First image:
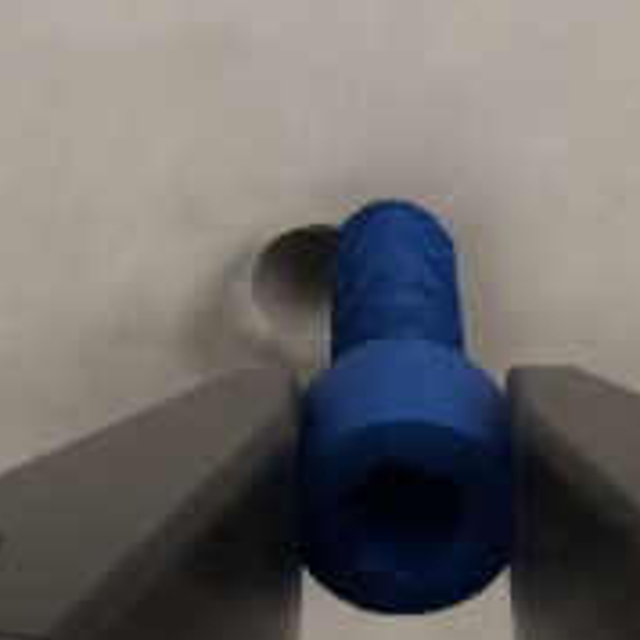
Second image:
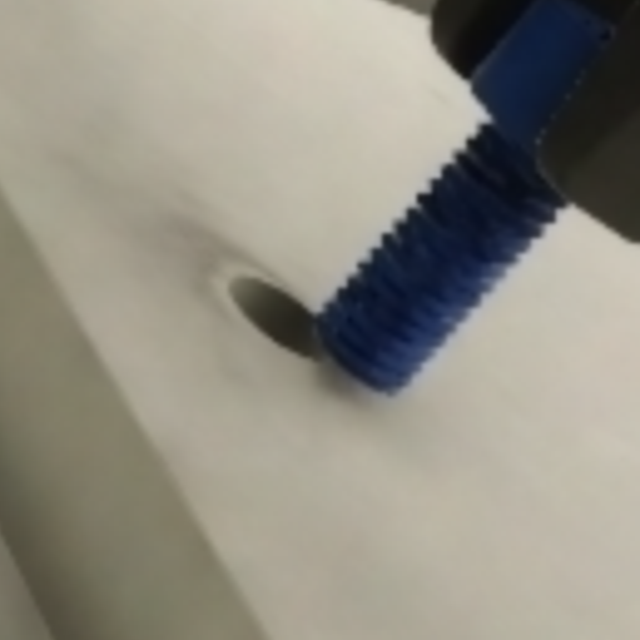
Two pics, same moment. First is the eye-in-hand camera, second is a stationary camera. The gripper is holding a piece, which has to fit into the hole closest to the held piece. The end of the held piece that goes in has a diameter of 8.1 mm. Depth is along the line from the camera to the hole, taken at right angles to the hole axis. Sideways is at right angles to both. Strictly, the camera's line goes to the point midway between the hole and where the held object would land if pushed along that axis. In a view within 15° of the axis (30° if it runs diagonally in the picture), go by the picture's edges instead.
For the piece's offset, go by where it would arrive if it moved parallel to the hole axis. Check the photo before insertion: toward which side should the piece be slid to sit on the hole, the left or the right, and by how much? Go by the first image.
The left, 5.1 mm

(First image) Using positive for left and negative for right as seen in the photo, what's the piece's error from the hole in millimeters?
-5.1 mm

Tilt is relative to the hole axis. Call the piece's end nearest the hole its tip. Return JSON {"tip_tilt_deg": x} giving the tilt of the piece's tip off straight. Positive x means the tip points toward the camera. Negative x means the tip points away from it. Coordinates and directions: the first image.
{"tip_tilt_deg": -4}

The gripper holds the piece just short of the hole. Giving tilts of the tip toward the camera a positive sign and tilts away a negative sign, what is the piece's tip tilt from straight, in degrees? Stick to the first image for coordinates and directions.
-4°

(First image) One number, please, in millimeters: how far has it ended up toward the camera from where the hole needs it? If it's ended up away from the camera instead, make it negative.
+3.1 mm

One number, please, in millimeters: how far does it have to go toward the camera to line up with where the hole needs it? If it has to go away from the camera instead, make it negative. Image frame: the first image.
-3.1 mm
